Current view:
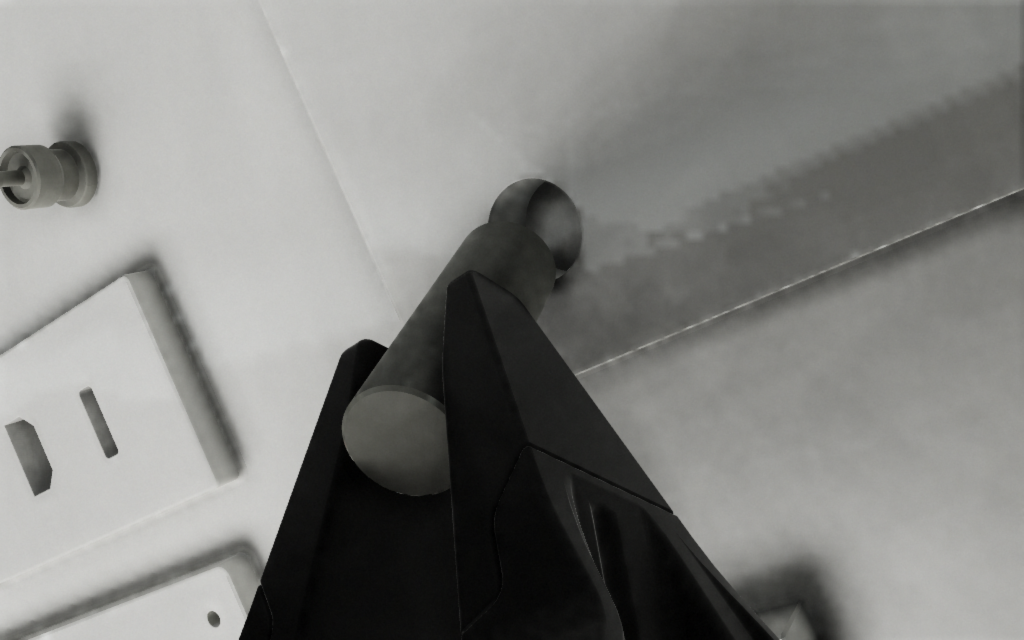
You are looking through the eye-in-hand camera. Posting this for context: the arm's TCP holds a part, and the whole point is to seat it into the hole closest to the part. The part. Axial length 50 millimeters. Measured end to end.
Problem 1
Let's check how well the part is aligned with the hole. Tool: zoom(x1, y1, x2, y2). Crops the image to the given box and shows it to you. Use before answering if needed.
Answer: zoom(260, 110, 790, 640)
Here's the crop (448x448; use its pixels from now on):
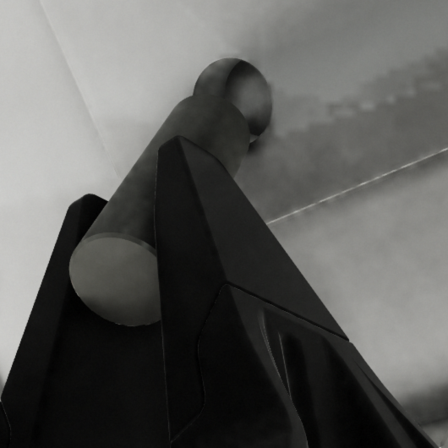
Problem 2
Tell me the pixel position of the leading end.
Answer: (209, 132)
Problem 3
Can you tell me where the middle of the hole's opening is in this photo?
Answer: (231, 102)
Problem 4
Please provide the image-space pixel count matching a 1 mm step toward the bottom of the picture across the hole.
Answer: 5.3
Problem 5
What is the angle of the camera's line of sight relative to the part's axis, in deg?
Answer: 30 degrees
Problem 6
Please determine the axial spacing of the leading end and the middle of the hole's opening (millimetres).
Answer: 4.3 mm
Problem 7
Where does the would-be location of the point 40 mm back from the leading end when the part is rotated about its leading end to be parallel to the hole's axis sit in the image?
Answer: (83, 168)
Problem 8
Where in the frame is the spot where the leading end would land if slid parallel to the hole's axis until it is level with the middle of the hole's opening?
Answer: (219, 129)
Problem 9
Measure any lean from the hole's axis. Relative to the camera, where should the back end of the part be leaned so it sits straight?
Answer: Away from the camera
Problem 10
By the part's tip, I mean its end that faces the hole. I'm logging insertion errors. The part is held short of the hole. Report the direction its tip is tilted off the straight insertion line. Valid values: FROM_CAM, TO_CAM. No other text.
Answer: FROM_CAM
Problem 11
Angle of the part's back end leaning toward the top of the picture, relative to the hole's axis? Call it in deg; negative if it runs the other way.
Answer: -20
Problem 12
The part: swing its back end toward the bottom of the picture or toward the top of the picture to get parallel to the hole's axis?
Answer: up
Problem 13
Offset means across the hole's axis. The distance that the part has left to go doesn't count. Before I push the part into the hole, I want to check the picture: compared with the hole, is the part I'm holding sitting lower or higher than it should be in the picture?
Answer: lower
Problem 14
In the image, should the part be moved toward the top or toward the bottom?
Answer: Top
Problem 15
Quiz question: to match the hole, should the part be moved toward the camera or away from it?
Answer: Toward it
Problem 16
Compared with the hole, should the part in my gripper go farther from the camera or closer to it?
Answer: It should go closer to the camera.
